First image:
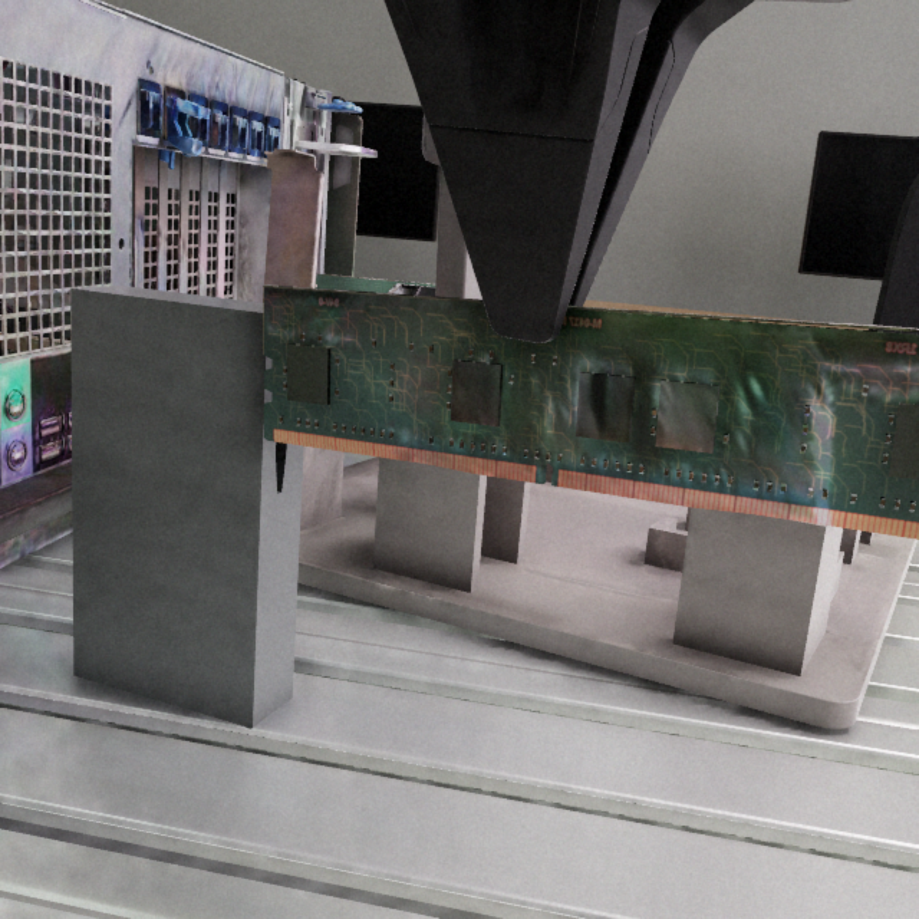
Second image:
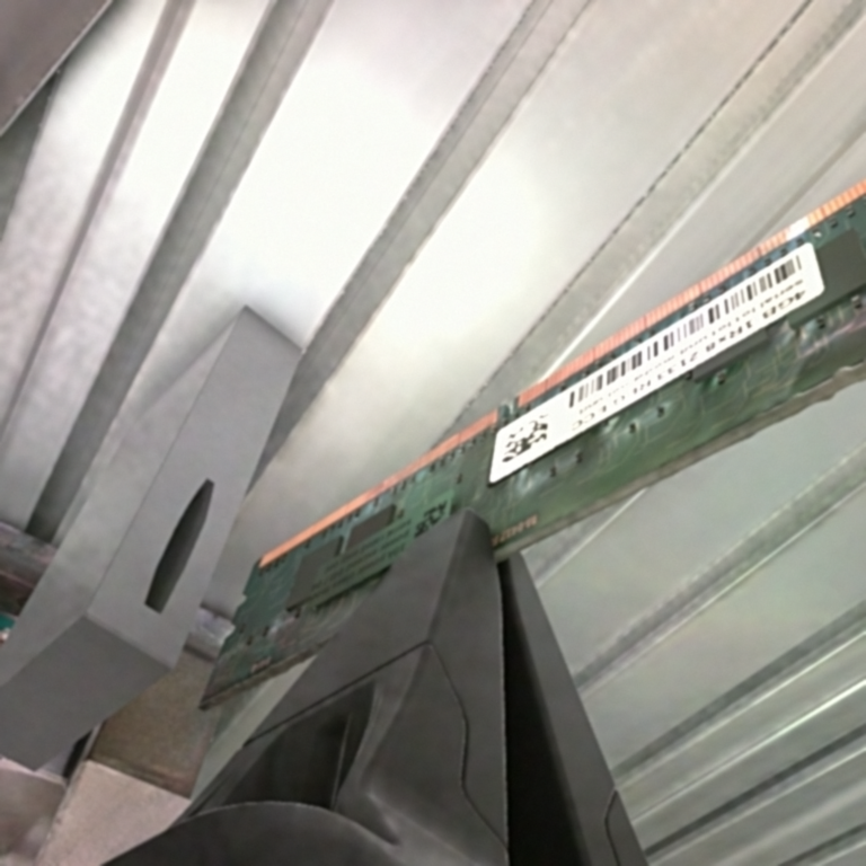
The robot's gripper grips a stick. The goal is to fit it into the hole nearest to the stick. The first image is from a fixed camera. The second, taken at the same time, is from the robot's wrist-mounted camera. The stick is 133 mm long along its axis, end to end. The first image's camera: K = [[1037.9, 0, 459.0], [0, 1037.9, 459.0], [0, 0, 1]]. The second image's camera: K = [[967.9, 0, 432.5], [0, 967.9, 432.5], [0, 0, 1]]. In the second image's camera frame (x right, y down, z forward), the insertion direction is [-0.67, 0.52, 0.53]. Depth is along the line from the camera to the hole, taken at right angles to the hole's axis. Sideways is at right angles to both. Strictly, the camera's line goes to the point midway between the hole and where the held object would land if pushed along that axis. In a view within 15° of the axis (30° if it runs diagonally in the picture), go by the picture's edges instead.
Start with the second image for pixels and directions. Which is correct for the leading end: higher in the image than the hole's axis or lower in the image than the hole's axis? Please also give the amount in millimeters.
17.5 mm lower

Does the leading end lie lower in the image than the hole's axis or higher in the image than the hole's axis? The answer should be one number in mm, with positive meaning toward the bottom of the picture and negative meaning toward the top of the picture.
17.5

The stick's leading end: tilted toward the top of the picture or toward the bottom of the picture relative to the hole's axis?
up

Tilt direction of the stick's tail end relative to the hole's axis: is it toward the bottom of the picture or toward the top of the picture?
down

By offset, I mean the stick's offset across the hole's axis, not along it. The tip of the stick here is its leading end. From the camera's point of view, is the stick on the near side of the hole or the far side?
The near side.

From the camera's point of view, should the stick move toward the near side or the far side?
Toward the far side.
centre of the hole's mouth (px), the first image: (282,420)
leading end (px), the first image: (265,363)
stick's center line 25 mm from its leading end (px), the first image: (374,375)
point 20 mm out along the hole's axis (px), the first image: (365,434)
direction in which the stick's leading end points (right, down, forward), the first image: [-0.90, -0.13, 0.42]
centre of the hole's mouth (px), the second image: (183,540)
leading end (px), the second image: (230,632)
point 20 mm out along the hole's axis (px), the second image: (247,484)
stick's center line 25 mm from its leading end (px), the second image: (327,576)
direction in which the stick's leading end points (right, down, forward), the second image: [-0.71, 0.45, 0.54]
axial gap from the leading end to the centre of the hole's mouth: 3.5 mm
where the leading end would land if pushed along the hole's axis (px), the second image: (219,640)
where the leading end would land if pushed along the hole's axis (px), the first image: (250,361)

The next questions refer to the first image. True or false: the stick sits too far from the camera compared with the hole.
False

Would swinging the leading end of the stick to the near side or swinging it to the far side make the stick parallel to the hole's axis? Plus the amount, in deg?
4° to the near side

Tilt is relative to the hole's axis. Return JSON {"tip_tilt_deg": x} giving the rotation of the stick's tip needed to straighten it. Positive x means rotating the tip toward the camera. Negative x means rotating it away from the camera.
{"tip_tilt_deg": 4}
